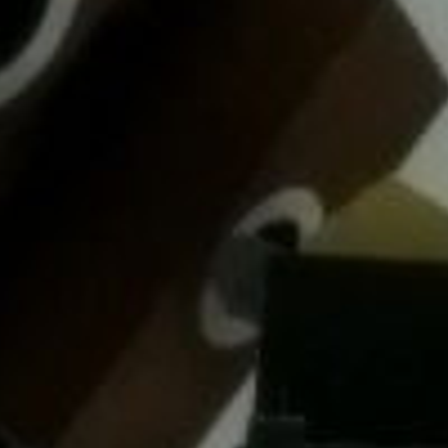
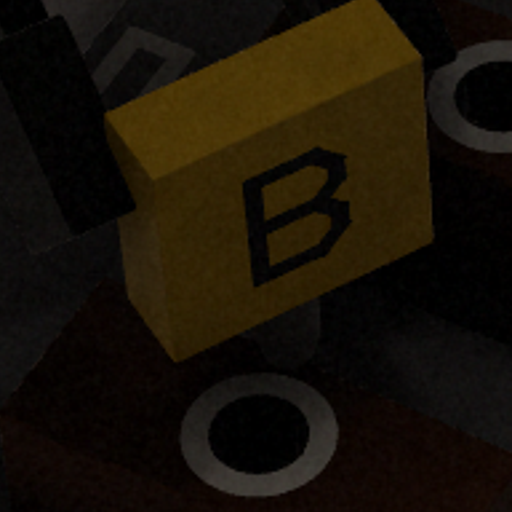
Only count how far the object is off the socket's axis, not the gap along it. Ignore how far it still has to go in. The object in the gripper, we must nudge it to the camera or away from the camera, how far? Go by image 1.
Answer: Away from the camera, 8.4 mm.
